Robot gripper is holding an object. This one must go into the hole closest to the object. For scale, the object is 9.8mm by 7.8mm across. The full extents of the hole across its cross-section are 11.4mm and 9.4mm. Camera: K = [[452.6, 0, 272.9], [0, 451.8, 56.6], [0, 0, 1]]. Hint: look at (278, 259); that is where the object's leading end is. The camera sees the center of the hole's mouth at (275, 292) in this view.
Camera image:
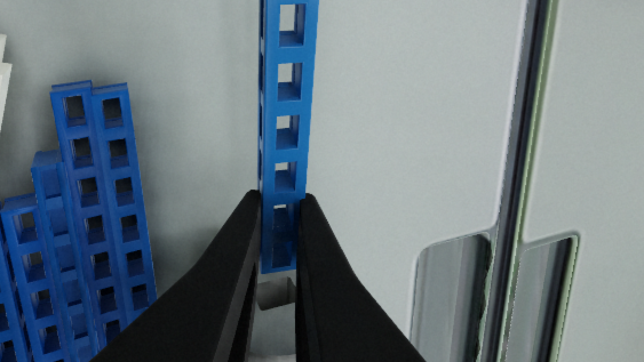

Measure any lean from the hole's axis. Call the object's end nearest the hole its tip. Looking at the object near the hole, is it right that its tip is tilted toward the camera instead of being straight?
No

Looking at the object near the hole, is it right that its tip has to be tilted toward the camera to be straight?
Yes

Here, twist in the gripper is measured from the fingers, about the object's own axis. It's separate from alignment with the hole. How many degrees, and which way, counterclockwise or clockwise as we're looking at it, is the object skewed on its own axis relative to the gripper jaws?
14 degrees counterclockwise

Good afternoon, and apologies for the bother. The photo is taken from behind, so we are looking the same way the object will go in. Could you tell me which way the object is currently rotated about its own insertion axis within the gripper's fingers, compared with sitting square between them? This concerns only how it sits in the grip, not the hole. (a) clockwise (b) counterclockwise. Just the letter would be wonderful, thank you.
b

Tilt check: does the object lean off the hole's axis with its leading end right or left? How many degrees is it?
0 degrees

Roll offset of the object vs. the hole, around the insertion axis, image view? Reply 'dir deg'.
cw 9

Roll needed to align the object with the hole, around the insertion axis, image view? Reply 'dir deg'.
ccw 9

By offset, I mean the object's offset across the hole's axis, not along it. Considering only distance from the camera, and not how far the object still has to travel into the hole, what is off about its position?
It is too close to the camera

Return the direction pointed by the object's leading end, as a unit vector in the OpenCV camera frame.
[-0.02, 0.90, 0.44]

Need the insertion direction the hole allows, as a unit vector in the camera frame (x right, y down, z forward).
[-0.02, 0.97, 0.23]

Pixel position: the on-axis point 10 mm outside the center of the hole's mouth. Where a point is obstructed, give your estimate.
(276, 259)

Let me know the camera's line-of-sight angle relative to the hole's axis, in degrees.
49 degrees

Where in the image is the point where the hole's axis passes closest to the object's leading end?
(276, 251)

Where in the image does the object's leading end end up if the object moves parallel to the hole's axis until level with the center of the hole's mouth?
(276, 301)

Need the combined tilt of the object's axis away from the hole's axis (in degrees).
13 degrees
